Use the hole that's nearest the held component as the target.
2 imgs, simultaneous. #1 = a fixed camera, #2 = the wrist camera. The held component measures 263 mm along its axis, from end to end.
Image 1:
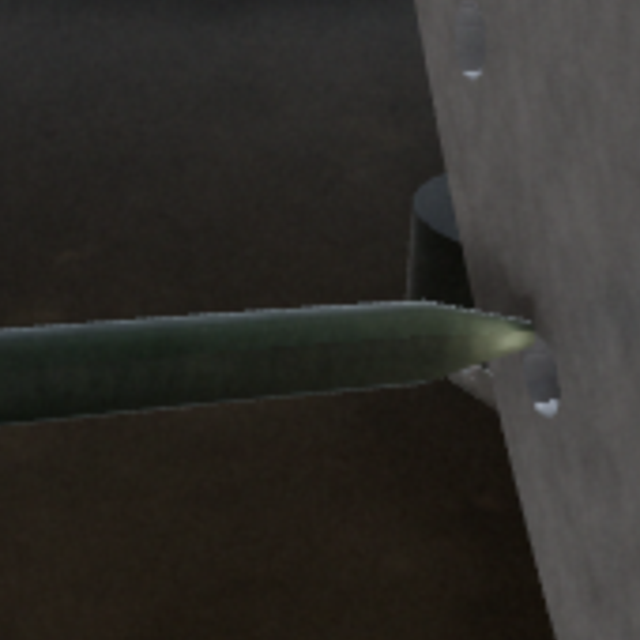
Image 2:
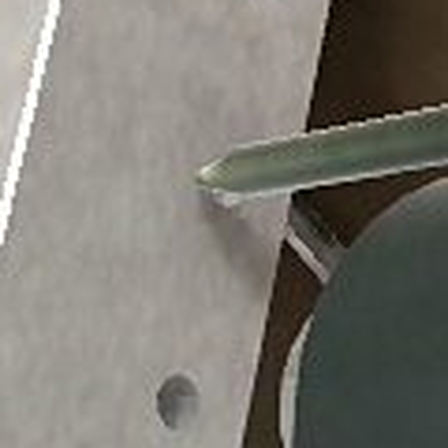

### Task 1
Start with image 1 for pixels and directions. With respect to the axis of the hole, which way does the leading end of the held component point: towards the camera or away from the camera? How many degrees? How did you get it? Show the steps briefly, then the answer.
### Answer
If it were straight, the held component would be seen about 66° from end-on
It's seen about 59° from end-on
Its tail end leans 66 - 59 = 7° towards the camera, so its leading end points away from the camera
Final answer: Away, 7°
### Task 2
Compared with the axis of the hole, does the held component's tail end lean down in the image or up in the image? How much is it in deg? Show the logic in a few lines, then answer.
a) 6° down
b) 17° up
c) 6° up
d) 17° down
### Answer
Leading end at (528, 334)
30 mm back along its center line: (144, 364)
If it were straight, that would be at (138, 414)
The difference has a component of 45.7 px up in the image
At about 15.32 px/mm, that's 45.7 / 15.32 = 3.0 mm
Its tail end leans asin(3.0 / 30) = 6° that way, so its leading end points down in the image
Final answer: c
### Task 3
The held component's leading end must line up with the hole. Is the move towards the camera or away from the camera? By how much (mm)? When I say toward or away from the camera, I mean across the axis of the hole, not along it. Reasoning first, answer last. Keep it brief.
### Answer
Image 1: leading end at (528, 334), hole at (541, 375)
Image 2: leading end at (202, 179), hole at (226, 178)
Let g be the gap along the axis, d the offset away from image 1's camera, and s the offset downward in image 1
s ≈ -3.3 mm
In image 1 it looks 0.3 mm out along the axis: 0.91 g + 0.41 d + 0.01 s = 0.3
In image 2 it looks -0.4 mm across the axis (down is positive): 0.57 d - 0.82 s = -0.4
Solving: g = 2.8 mm, d = -5.4 mm
Final answer: Away, 5.4 mm
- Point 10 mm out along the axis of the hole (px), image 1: (425, 400)
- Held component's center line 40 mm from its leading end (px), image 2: (415, 140)
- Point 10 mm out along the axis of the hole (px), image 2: (285, 167)
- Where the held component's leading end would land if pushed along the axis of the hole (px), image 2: (186, 182)
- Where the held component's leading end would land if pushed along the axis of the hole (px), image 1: (561, 328)
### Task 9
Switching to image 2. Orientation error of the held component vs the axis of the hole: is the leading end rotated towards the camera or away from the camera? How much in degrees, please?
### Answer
Away, 10°
